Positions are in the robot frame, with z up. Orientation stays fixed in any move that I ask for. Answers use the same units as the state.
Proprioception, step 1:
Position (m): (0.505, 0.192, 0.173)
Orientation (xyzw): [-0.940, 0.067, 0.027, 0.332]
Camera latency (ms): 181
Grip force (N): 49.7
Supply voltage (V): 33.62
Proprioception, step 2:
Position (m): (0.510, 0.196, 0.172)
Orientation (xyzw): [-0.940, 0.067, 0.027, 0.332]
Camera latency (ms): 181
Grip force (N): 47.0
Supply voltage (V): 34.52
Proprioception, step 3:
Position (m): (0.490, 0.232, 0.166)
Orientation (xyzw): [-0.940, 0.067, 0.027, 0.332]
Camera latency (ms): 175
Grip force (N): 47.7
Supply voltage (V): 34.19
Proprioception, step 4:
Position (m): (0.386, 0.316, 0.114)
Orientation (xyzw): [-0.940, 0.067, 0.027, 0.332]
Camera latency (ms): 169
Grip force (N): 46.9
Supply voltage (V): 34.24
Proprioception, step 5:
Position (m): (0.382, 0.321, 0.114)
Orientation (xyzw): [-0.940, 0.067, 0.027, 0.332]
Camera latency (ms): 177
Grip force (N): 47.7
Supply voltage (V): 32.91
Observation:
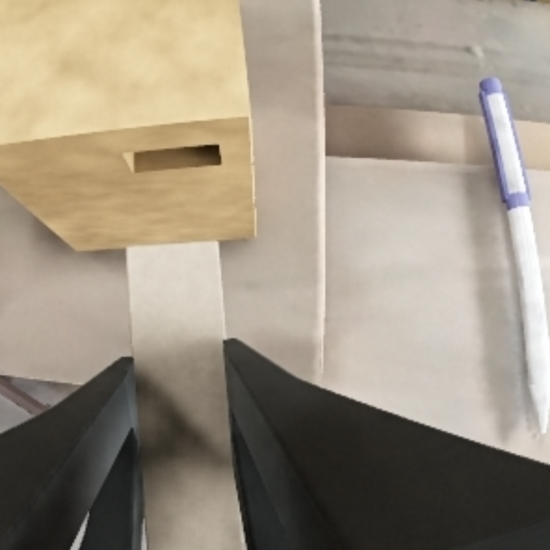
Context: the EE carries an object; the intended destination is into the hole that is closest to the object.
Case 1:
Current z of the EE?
0.114 m
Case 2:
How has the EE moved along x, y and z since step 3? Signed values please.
(-0.108, 0.089, -0.052)
